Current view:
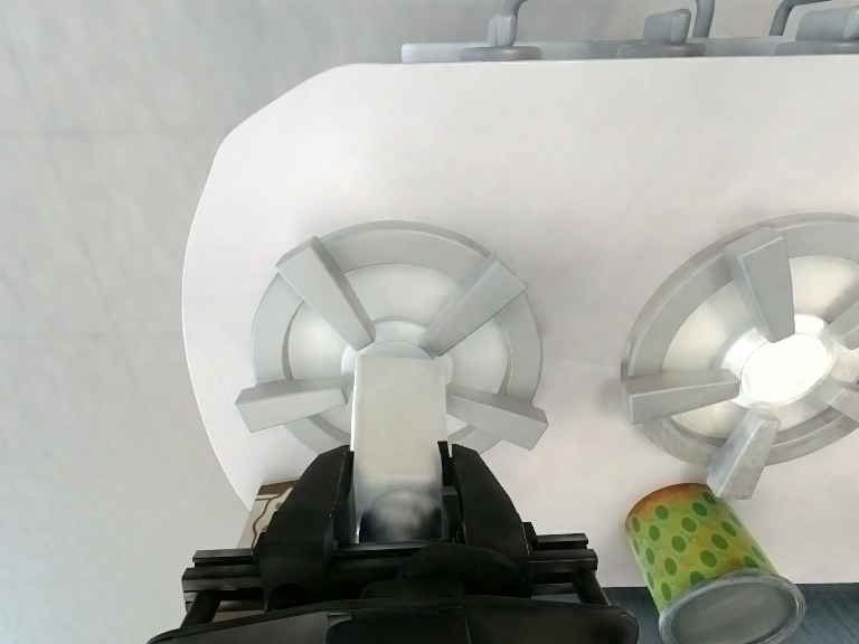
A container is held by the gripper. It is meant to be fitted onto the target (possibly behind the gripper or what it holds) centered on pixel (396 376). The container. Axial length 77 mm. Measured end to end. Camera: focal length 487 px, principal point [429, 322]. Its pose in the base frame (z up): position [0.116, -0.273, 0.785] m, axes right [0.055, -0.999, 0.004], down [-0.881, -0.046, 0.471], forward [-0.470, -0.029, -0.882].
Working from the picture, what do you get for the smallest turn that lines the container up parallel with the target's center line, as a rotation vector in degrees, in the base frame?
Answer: [-4, 5, 0]
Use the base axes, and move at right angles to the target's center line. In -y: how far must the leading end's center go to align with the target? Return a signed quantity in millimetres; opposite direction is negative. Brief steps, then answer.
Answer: Move right ≈ -0.4 mm, along [-0.05, -1.00, 0.00]
Move away from the camera ≈ 3.2 mm, along [-1.00, 0.05, 0.00]
y: -0.4 × -1.0 + 3.2 × 0.05 = 0.6 mm
=> -0.6
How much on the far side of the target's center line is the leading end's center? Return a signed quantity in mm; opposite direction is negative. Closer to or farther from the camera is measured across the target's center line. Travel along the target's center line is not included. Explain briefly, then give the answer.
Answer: Leading end at [396, 390], target at [396, 376]
Gap along the axis ≈ 14.6 mm
Pushed straight on, it lands at [398, 370]
Its miss has a component of 6.0 px toward the camera
Scale that way ≈ 1.89 px/mm
Offset = 6.0 / 1.89 = 3.2 mm
=> -3.2
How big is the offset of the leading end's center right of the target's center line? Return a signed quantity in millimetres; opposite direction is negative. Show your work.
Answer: Leading end at [396, 390], target at [396, 376]
Gap along the axis ≈ 14.6 mm
Pushed straight on, it lands at [398, 370]
Its miss has a component of 1.0 px right
Scale that way ≈ 2.28 px/mm
Offset = 1.0 / 2.28 = 0.4 mm
=> 0.4
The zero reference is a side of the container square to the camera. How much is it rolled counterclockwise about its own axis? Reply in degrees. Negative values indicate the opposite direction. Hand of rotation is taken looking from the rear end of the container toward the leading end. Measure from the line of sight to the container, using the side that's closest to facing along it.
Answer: -6
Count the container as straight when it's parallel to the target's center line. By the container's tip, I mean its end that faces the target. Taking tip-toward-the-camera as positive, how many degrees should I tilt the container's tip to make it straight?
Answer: -4 degrees
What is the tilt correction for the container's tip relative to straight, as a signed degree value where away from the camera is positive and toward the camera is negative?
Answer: +4°
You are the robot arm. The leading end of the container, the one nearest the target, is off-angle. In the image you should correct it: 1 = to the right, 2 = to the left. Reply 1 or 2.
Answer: 1
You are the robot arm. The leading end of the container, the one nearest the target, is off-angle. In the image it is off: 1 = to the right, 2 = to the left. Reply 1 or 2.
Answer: 2
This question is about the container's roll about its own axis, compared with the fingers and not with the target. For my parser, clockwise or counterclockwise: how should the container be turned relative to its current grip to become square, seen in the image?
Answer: counterclockwise
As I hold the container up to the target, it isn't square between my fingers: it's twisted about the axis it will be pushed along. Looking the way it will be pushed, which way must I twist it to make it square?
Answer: Counterclockwise
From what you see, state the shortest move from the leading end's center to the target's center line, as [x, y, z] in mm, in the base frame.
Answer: [-3.2, 0.6, 0.0]
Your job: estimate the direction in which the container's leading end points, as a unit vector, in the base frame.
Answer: [0.08, 0.06, -0.99]
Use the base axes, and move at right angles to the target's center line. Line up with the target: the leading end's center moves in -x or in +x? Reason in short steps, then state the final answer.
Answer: Move right ≈ -0.4 mm, along [-0.05, -1.00, 0.00]
Move away from the camera ≈ 3.2 mm, along [-1.00, 0.05, 0.00]
x: -0.4 × -0.05 + 3.2 × -1.0 = -3.2 mm
=> -x
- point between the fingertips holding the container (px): [397, 475]
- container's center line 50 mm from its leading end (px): [397, 492]
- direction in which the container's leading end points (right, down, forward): [-0.06, -0.54, 0.84]
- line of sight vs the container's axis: 41°
